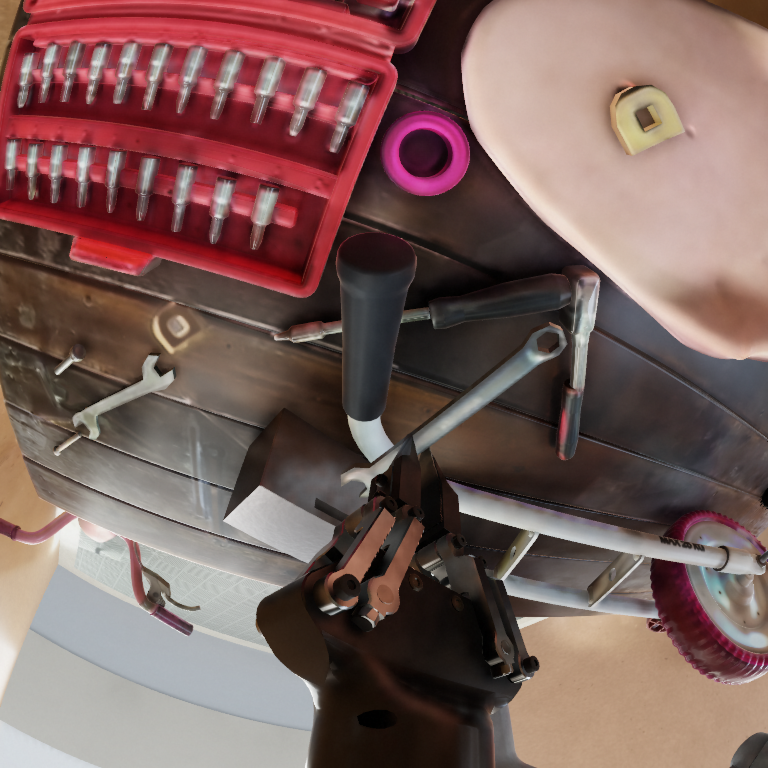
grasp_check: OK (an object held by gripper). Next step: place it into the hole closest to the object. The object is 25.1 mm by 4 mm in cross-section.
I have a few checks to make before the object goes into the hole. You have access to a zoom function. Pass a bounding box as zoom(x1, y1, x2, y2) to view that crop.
zoom(280, 390, 470, 580)
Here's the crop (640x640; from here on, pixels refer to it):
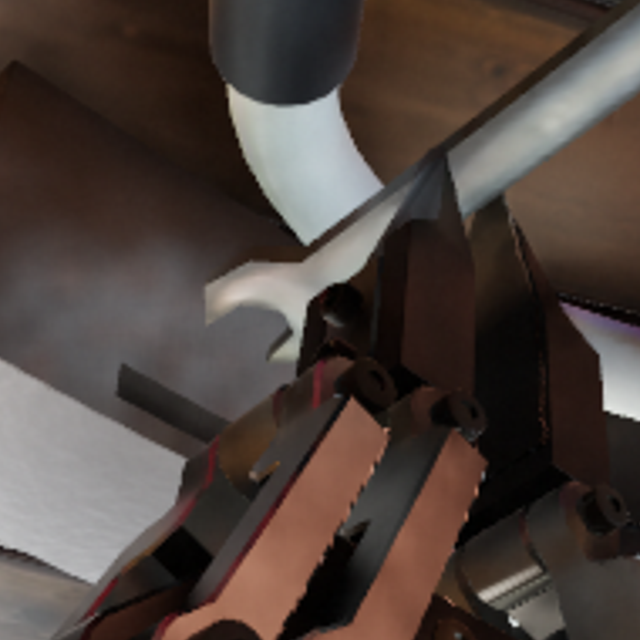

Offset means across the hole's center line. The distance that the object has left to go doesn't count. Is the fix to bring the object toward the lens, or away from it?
Toward the lens, 8 mm.

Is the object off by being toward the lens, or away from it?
Away from the lens, 8 mm.

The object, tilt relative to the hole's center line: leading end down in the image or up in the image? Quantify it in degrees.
up, 2°

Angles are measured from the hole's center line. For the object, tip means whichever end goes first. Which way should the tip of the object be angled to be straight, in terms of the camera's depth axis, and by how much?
Toward the camera, 6°

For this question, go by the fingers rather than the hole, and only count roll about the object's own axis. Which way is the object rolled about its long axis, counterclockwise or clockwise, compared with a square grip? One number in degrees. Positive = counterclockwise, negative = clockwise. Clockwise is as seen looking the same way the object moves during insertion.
0

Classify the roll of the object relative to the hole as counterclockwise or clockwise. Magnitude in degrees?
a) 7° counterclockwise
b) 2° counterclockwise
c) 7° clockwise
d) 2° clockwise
c

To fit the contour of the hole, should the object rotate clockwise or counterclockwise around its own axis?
counterclockwise

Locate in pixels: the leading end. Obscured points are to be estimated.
(236, 336)

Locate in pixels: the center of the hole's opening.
(183, 414)

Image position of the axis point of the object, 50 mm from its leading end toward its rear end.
(428, 202)

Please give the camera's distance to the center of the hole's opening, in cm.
24.1 cm

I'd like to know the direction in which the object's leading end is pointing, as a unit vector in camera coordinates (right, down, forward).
[-0.65, 0.58, 0.50]

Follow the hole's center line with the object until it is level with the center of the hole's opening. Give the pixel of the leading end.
(187, 373)

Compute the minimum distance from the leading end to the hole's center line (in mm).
10 mm
